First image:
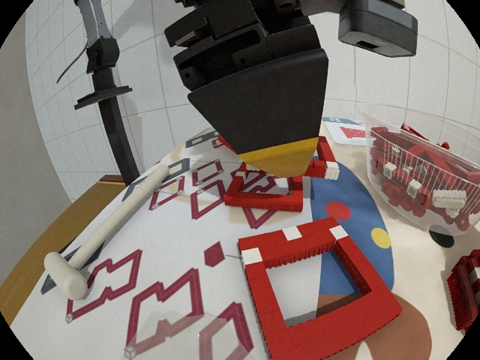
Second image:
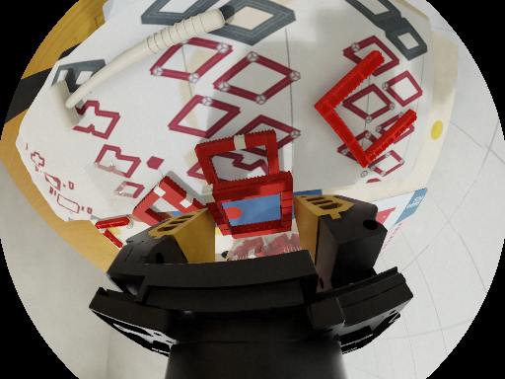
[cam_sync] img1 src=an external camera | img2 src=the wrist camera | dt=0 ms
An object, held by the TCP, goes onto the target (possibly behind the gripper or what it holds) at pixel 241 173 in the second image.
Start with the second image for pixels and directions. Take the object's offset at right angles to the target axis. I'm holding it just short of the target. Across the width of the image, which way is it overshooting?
To the right.
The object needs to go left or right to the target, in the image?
Left
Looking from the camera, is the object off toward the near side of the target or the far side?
Far side
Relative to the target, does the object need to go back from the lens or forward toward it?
Forward toward the lens, 17.5 mm.
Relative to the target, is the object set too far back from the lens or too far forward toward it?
Too far back from the lens, 17.5 mm.
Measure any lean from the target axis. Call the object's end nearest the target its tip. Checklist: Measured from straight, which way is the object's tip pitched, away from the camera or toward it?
The tip is pitched 3° toward the camera.
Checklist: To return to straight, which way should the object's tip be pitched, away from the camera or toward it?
The tip should be pitched 3° away from the camera.
